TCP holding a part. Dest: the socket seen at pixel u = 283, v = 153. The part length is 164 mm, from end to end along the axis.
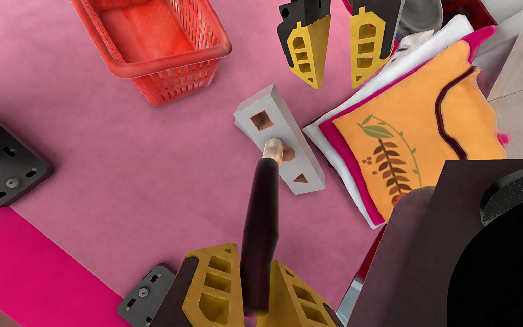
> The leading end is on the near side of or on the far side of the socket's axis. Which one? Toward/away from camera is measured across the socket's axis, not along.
Near side
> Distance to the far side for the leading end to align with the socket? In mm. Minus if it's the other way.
14
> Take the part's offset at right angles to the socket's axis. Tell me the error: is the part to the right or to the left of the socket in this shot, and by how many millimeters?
To the left, 14 millimeters
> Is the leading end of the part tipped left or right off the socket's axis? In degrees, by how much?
Left, 4°
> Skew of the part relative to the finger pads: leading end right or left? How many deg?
Left, 1°
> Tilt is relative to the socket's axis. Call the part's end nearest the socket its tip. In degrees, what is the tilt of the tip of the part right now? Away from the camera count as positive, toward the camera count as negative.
+12°
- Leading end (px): [274, 146]
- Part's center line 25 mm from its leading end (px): [273, 156]
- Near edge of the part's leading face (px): [275, 138]
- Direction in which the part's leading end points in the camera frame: [0.10, -0.54, 0.83]
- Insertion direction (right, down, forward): [0.18, -0.69, 0.70]
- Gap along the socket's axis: 5 mm
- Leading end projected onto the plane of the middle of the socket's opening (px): [274, 144]
